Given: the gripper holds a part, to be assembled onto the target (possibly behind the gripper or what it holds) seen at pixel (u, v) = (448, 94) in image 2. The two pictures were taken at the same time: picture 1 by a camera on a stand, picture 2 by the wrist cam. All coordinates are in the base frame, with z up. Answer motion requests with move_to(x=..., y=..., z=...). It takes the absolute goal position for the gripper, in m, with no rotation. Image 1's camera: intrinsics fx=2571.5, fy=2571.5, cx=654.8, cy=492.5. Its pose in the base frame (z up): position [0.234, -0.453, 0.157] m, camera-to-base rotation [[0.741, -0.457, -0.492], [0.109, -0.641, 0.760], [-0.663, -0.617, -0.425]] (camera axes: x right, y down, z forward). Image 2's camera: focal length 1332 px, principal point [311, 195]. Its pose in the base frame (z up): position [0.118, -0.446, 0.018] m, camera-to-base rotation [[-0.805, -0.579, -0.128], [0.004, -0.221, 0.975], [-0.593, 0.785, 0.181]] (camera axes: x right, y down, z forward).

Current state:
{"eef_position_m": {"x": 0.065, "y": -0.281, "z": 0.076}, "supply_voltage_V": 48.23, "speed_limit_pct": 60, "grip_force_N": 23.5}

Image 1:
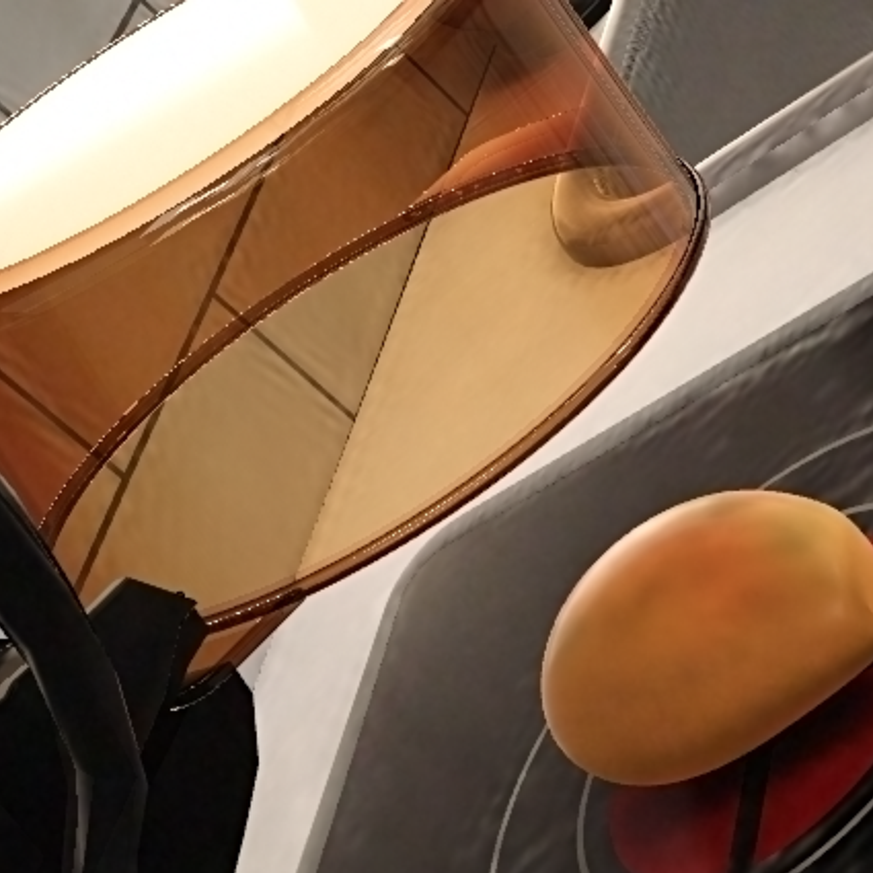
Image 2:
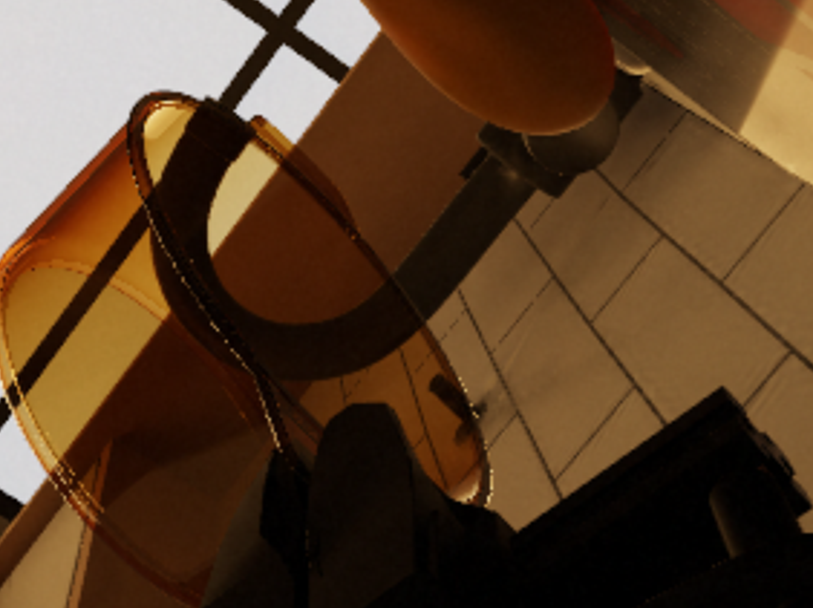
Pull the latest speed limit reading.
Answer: 60%
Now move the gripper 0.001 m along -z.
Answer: move_to(x=0.065, y=-0.281, z=0.075)
